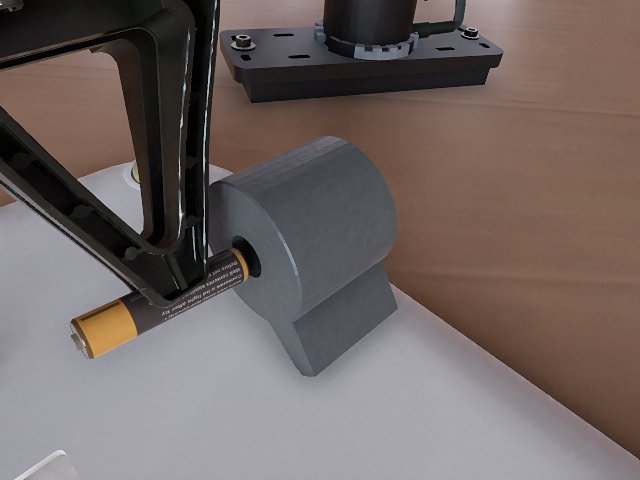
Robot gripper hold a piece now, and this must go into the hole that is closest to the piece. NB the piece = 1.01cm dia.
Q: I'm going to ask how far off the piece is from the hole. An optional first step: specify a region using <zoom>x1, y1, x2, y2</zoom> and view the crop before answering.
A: <zoom>90, 150, 310, 370</zoom>
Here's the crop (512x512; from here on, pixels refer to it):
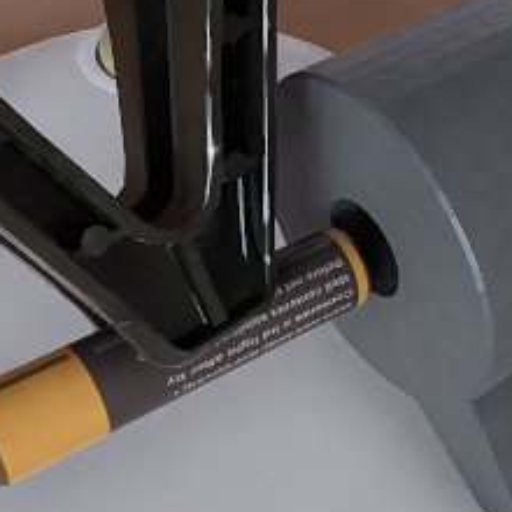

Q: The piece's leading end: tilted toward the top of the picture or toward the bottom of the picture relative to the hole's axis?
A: down

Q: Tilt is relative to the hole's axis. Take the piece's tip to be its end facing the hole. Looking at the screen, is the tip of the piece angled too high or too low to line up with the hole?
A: Too low

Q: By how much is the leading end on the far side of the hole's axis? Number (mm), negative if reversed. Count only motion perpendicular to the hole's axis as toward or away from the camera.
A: +3.4

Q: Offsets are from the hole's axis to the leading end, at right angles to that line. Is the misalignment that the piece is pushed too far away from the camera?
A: Yes

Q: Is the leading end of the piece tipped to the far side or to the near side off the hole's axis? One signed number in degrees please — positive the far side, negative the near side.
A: +2

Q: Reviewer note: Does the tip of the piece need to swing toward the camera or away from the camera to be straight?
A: The tip needs to swing 2° toward the camera.
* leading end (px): (348, 263)
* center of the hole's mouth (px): (364, 248)
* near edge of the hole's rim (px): (385, 236)
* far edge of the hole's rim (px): (344, 259)
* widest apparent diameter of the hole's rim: 111 px
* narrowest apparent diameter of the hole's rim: 47 px
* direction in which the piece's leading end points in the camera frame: [0.72, -0.37, 0.58]
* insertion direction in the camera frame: [0.71, -0.43, 0.55]
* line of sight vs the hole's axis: 65°
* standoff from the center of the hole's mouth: 1.1 mm
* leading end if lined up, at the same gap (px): (356, 252)
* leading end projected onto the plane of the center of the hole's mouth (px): (356, 259)
